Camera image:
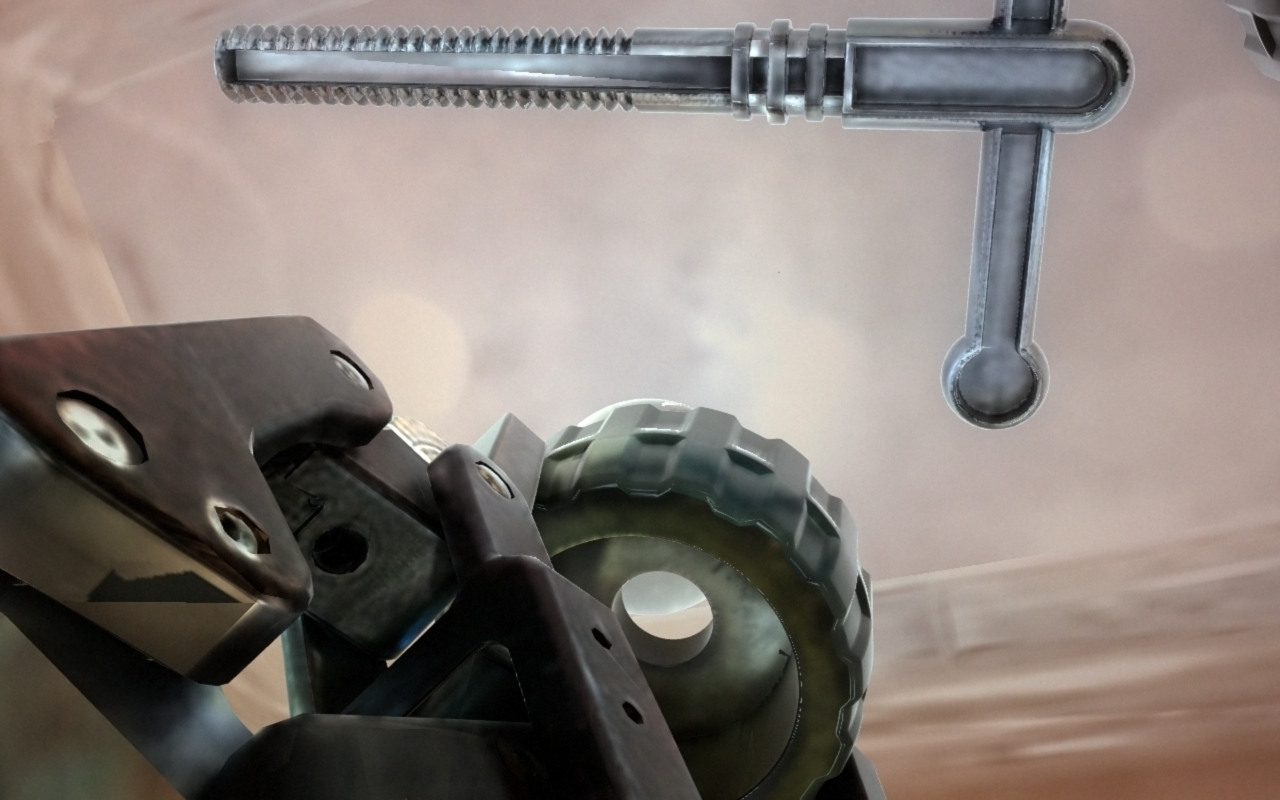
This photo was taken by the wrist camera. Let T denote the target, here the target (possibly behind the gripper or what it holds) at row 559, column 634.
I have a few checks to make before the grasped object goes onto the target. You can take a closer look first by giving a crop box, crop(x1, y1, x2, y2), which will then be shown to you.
crop(380, 170, 1010, 800)
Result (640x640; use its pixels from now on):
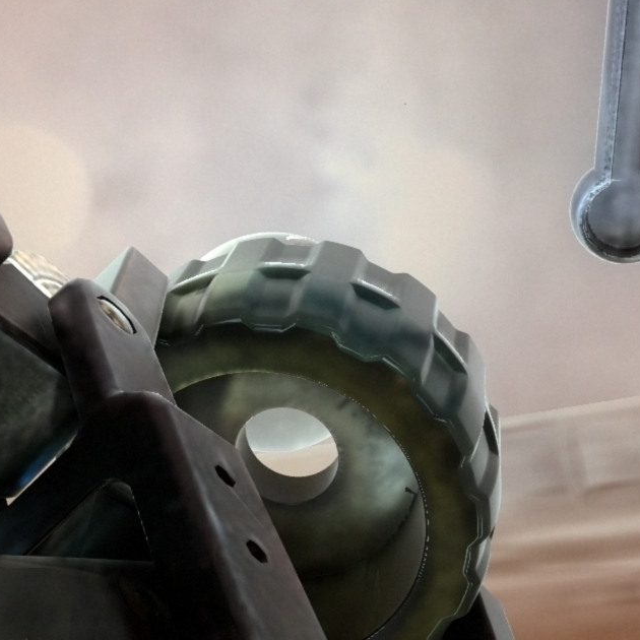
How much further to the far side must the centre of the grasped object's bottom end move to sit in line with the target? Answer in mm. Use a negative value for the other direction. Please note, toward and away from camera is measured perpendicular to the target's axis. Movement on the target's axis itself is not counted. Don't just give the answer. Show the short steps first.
Leading end at x=295, y=428, target at x=258, y=395
Gap along the axis ≈ 5.8 mm
Pushed straight on, it lands at x=299, y=408
Its miss has a component of 2.7 px to the far side
Scale that way ≈ 5.56 px/mm
Offset = 2.7 / 5.56 = 0.5 mm
Answer: -0.5
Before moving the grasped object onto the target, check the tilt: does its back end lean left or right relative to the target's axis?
left
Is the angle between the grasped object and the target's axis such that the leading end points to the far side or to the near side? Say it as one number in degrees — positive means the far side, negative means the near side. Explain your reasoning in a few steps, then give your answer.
If it were straight, the grasped object would be seen about 32° from end-on
It's seen about 25° from end-on
Its back end leans 32 - 25 = 7° to the near side, so its leading end points to the far side
Answer: 7
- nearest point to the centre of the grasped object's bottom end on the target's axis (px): x=252, y=414
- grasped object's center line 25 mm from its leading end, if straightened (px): x=274, y=526
